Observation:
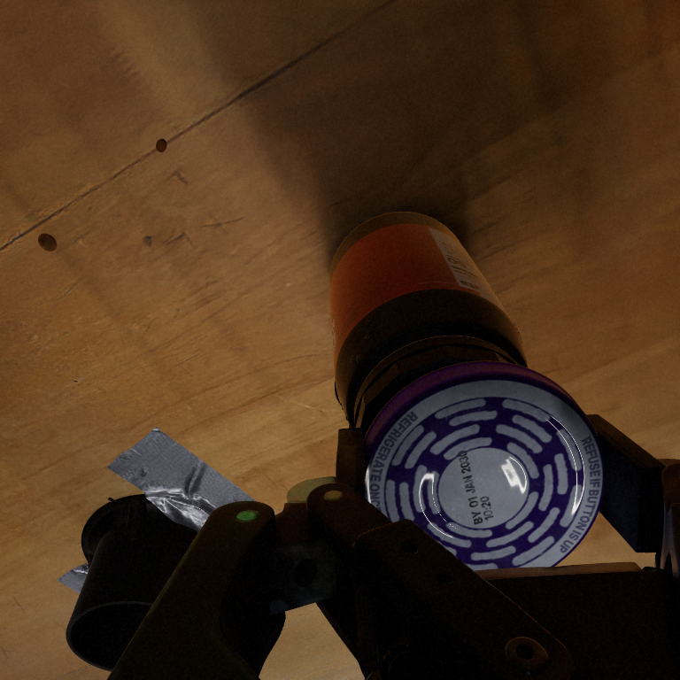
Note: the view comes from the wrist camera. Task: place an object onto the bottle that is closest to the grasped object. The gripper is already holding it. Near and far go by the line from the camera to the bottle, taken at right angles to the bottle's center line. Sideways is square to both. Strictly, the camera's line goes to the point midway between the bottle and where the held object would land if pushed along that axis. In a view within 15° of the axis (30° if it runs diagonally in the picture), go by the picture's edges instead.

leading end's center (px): (475, 473)
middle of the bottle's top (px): (449, 436)
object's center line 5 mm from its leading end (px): (480, 482)
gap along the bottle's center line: 22.1 mm
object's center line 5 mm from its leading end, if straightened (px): (480, 486)
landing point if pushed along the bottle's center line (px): (457, 423)

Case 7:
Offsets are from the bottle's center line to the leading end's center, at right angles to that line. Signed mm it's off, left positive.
-3.6 mm

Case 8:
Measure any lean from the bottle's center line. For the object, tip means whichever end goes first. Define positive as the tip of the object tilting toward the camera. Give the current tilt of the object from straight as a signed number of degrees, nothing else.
-14.3

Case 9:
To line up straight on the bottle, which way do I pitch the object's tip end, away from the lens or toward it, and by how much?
Toward the lens, 14.3°

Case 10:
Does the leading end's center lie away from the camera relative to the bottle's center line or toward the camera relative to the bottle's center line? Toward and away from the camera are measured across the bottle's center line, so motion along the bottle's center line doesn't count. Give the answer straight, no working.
toward

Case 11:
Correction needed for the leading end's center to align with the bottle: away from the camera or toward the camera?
away
